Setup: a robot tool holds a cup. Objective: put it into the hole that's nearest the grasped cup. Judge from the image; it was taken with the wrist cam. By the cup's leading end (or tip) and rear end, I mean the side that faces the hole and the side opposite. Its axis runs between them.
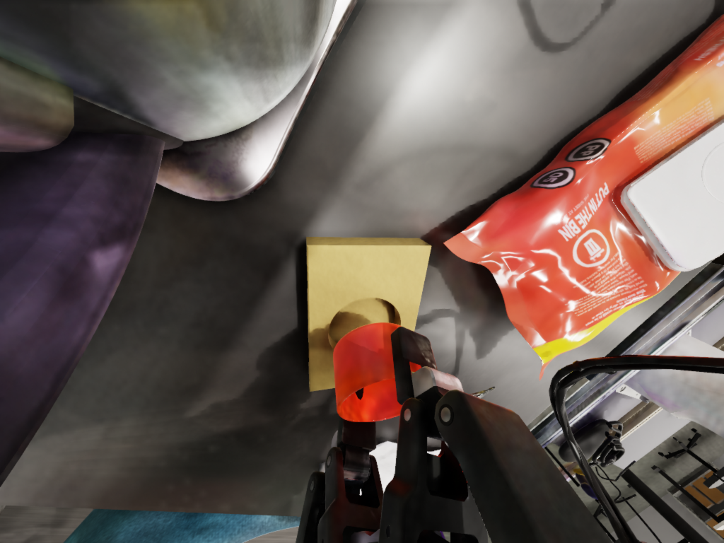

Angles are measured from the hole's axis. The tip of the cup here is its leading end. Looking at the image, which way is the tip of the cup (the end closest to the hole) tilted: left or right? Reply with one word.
right
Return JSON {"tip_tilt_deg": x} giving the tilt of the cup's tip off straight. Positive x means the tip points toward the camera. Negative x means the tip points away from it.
{"tip_tilt_deg": 13.3}
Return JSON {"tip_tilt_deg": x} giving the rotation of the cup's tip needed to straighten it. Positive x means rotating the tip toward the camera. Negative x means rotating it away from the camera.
{"tip_tilt_deg": -13.3}
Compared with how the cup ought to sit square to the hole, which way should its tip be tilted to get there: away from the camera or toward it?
Away from the camera
